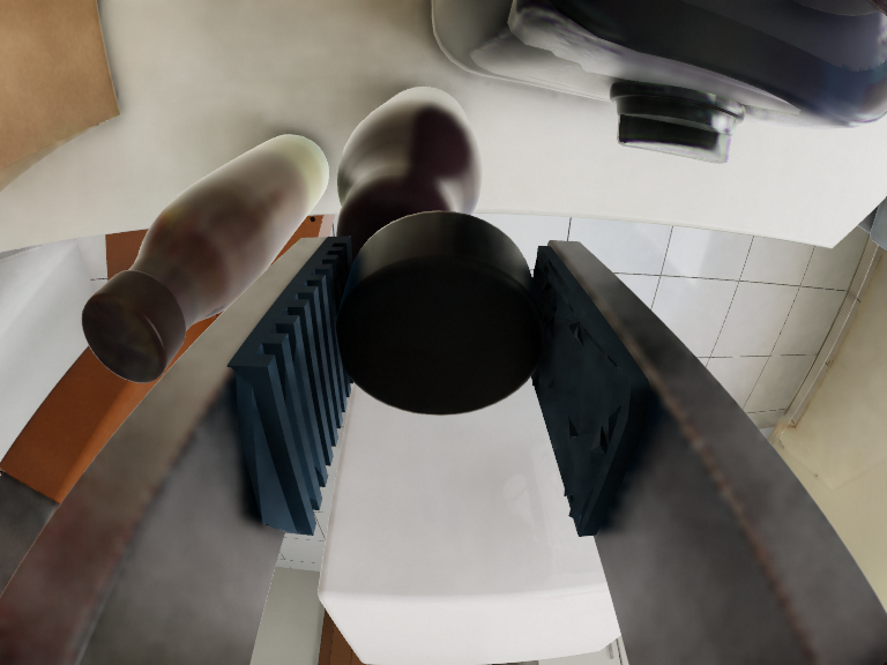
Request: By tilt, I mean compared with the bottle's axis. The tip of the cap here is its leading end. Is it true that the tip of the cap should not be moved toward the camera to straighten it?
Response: Yes
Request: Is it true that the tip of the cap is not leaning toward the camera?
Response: No
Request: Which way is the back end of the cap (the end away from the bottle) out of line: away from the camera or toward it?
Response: Away from the camera
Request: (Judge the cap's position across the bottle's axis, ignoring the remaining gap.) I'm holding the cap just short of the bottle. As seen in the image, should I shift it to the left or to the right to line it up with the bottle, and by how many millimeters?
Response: To the left, 10 mm
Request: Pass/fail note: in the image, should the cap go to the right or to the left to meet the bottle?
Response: To the left
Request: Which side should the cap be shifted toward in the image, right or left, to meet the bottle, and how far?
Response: Left, 10 mm
